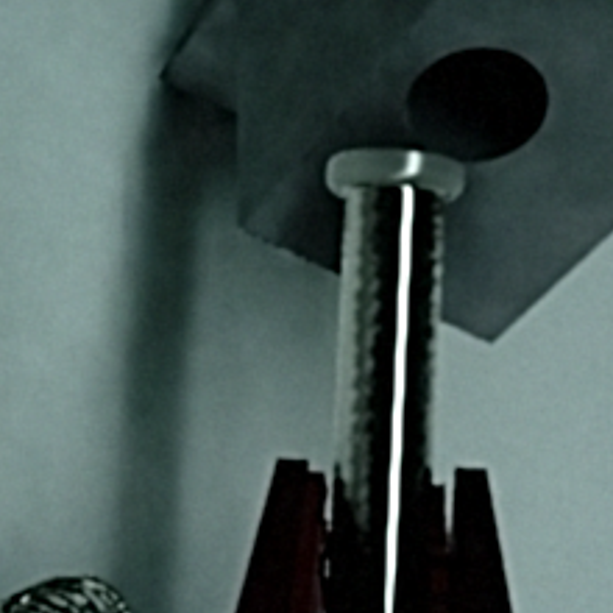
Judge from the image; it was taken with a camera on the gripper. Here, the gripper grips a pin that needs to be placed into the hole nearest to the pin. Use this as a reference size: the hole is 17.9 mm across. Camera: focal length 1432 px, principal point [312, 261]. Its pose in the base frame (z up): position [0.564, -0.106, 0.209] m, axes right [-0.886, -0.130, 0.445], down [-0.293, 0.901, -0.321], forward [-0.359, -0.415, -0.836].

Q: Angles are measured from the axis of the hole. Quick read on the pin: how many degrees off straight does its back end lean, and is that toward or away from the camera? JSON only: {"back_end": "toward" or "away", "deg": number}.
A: {"back_end": "away", "deg": 36}
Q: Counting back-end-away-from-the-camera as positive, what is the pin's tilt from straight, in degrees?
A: 36 degrees
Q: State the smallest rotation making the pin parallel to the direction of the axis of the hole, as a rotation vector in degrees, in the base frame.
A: [35, 4, -12]
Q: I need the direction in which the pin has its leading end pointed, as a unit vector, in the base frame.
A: [0.19, -0.96, 0.21]
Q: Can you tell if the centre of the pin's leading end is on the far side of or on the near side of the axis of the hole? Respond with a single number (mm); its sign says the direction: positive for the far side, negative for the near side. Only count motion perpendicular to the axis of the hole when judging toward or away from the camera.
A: +1
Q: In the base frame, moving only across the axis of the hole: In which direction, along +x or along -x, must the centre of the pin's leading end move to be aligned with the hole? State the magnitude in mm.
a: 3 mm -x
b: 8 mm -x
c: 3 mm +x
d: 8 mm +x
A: b
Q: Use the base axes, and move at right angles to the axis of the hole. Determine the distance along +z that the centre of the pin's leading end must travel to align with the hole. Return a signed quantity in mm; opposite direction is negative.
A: +6
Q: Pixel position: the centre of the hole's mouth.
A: [475, 107]
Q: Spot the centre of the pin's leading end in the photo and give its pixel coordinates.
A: [396, 162]
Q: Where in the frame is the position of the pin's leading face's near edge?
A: [381, 146]
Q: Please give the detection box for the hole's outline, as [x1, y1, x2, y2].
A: [404, 48, 547, 162]
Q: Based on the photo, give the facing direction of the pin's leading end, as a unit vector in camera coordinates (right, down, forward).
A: [0.05, -0.99, 0.16]
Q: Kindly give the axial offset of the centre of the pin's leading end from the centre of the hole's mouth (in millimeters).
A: 7 mm
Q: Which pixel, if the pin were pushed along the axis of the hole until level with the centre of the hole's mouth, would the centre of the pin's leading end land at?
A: [391, 125]
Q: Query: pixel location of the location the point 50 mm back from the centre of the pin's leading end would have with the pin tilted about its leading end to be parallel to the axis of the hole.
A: [436, 494]
